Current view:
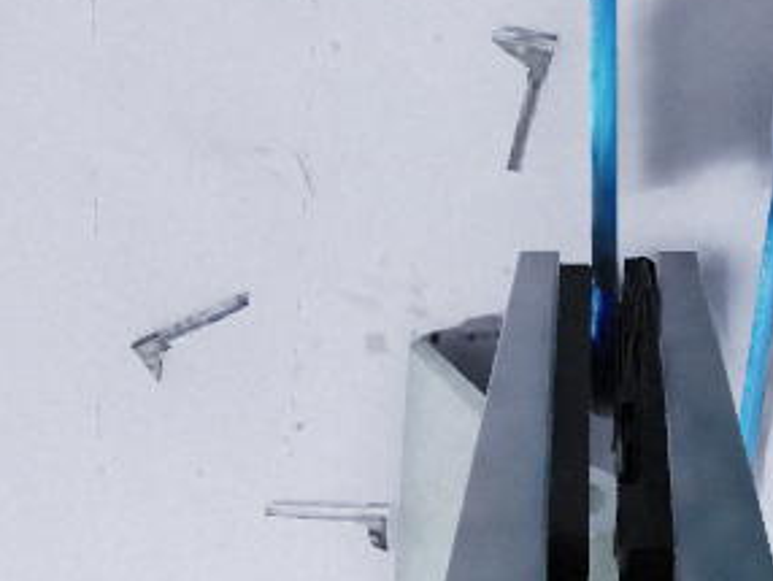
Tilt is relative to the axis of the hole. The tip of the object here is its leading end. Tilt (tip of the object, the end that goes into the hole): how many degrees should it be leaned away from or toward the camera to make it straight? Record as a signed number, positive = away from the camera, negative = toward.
2.2°
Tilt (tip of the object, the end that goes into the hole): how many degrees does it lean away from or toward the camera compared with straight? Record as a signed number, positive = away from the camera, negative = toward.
-2.2°
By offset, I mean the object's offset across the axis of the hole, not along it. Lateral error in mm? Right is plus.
2.0 mm
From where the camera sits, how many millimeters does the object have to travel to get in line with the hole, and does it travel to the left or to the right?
2.0 mm, to the left
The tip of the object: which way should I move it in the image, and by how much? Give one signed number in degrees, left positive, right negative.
6.4°
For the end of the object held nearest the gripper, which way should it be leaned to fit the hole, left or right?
right
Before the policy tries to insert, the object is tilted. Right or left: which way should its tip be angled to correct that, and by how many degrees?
Left, 6.4 degrees
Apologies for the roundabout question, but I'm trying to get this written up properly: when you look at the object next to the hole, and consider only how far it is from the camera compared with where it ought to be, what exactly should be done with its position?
Move it farther from the camera
